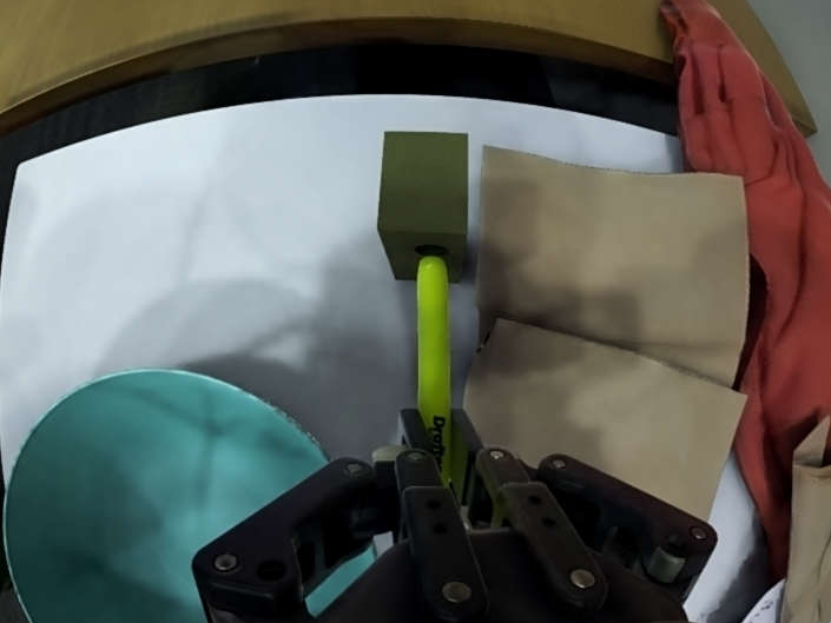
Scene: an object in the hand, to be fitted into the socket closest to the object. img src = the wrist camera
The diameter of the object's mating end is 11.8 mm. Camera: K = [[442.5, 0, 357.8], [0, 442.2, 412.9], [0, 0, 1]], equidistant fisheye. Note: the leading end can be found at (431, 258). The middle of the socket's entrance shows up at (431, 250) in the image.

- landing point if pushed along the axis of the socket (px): (432, 246)
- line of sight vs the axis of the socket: 70.1°
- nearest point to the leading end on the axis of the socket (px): (431, 262)
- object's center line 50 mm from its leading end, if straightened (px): (423, 385)

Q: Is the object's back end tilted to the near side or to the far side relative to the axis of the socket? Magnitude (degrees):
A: near side, 1.0°
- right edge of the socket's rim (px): (448, 251)
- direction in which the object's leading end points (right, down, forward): [0.00, -1.00, 0.00]

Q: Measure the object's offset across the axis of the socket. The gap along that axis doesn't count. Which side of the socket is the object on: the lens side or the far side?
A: the lens side
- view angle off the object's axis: 70.2°

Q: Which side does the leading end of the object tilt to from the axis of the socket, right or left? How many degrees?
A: left, 4.8°

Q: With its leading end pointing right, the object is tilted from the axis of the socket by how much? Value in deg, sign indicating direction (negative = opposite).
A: -4.8
